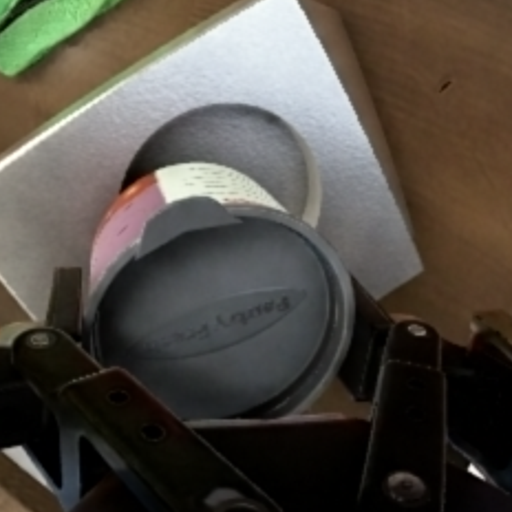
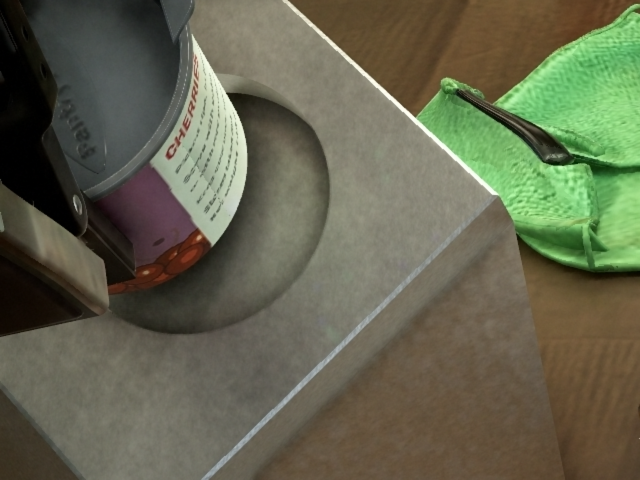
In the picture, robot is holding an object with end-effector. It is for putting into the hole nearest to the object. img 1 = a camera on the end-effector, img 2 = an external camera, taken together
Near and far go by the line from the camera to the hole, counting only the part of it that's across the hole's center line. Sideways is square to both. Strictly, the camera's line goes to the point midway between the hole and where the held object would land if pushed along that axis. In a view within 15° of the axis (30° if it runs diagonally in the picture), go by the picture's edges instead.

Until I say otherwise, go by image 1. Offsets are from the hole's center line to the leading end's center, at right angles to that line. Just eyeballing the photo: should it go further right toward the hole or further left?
It should go further right.
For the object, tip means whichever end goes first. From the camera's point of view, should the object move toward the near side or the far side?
Toward the near side.
